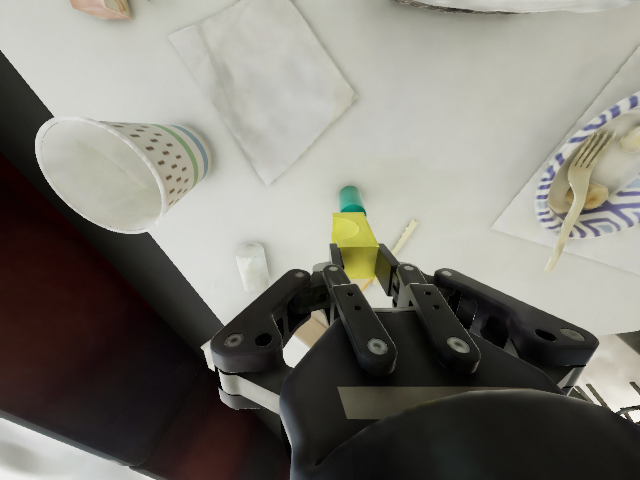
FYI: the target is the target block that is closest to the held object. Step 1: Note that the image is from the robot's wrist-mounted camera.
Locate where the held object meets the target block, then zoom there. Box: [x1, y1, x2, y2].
[280, 180, 380, 280]
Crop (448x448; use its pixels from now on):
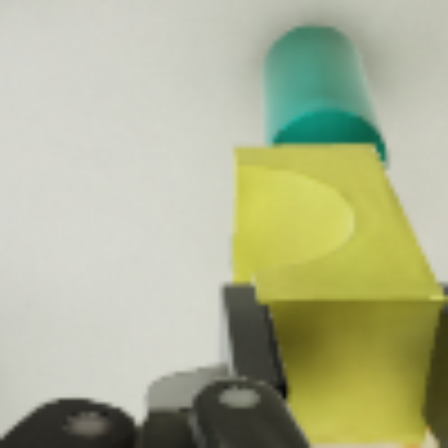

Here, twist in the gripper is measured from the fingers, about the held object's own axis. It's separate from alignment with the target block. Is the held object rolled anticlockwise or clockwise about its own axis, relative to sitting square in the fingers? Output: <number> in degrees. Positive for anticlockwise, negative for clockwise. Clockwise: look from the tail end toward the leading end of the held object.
1

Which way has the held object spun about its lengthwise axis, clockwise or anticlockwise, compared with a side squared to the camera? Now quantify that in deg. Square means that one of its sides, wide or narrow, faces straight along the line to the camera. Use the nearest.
17 degrees clockwise

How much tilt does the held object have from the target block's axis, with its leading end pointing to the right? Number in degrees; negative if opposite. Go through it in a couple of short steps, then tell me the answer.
Leading end at [299, 207]
50 mm back along its center line: [335, 339]
If it were straight, that would be at [315, 345]
The difference has a component of 20.7 px to the right
At about 5.87 px/mm, that's 20.7 / 5.87 = 3.5 mm
Its tail end leans asin(3.5 / 50) = 4° that way, so its leading end points to the left
Final answer: -4

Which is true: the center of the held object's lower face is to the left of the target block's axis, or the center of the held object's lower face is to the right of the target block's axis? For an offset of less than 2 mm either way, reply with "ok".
Left
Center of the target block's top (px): [326, 167]
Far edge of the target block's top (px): [333, 220]
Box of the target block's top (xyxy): [265, 109, 388, 220]
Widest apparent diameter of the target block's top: 125 px
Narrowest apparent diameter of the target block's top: 109 px
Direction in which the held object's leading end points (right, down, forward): [-0.02, -0.51, 0.86]
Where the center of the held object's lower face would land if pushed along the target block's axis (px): [294, 167]
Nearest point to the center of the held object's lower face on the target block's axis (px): [333, 206]
